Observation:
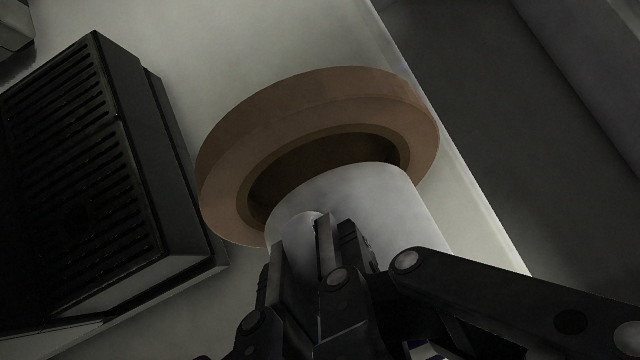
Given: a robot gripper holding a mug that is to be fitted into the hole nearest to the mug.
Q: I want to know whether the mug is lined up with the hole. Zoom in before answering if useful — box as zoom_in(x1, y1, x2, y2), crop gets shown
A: zoom_in(160, 40, 420, 300)
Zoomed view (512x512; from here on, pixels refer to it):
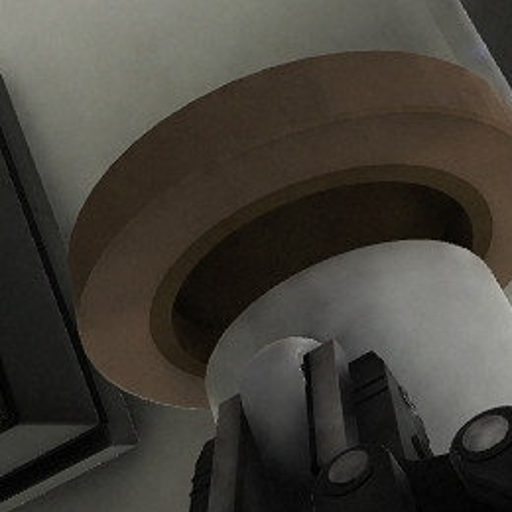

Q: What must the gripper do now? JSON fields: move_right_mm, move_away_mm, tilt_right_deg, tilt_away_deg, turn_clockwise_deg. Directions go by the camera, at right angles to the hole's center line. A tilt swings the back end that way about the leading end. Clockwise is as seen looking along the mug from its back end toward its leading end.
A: {"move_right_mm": -1.1, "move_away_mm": -7.9, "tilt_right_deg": -2, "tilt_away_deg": -1, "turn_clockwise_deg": 0}
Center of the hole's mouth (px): [326, 290]
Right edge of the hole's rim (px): [473, 232]
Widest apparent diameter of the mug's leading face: 289 px
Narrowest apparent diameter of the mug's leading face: 133 px
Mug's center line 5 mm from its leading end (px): [353, 344]
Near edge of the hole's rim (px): [291, 200]
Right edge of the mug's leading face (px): [478, 272]
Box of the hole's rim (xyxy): [171, 181, 473, 373]
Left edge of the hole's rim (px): [180, 347]
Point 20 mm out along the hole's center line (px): [351, 354]
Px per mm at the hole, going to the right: 3.8
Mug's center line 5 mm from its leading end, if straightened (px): [352, 344]
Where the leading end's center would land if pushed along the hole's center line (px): [336, 302]
